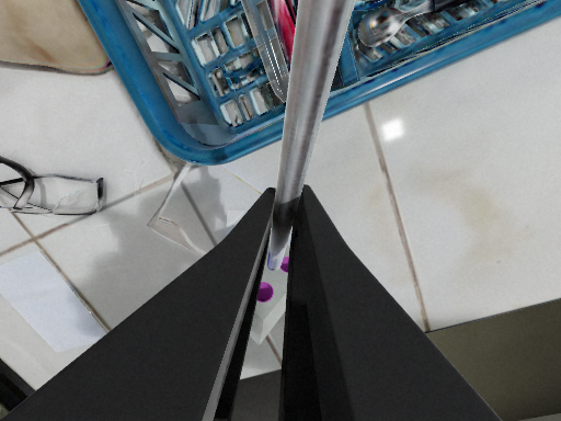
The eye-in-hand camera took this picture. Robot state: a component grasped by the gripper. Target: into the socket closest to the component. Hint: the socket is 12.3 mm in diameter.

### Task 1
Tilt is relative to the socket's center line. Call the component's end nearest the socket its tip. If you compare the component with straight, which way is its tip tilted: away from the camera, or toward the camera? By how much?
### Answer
Away from the camera, 12 degrees
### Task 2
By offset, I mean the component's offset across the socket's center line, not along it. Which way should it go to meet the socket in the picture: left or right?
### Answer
Left
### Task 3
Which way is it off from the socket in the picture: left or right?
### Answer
Right
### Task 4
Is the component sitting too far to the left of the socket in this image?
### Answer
No
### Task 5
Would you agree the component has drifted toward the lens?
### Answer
No
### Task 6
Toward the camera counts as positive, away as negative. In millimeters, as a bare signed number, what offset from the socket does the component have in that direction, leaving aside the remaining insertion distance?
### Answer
-3
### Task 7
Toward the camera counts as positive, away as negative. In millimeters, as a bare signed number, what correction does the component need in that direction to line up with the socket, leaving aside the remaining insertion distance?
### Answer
3
